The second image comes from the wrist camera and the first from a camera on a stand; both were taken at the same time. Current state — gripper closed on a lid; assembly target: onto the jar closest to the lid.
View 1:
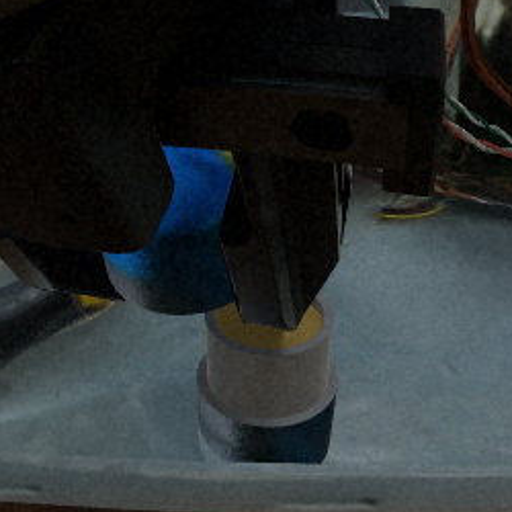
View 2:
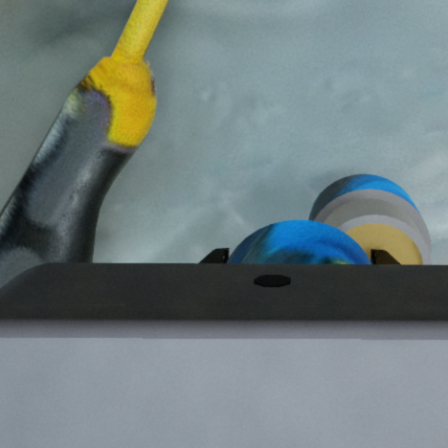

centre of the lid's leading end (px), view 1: (187, 256)
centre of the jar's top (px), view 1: (269, 313)
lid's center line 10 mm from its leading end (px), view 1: (181, 219)
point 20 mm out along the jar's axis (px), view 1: (269, 227)
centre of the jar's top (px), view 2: (374, 271)
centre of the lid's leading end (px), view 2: (298, 286)
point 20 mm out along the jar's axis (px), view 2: (381, 302)
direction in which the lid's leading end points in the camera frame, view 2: [-0.02, -0.37, 0.93]
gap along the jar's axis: 10.9 mm
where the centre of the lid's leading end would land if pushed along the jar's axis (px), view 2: (299, 271)
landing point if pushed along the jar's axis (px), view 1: (191, 299)
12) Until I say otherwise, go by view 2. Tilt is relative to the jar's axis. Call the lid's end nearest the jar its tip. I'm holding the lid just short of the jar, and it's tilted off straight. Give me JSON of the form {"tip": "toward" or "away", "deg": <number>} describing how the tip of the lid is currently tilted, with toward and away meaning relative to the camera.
{"tip": "toward", "deg": 12}
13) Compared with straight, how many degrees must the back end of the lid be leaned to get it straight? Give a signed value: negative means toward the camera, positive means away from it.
-12°
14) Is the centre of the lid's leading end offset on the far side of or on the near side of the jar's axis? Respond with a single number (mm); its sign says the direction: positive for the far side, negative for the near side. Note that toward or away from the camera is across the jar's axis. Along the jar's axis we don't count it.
-2.0
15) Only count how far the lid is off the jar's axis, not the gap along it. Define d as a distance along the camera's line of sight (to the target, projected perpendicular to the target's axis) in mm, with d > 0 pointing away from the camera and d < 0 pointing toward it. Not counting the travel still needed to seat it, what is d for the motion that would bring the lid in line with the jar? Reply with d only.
2.0
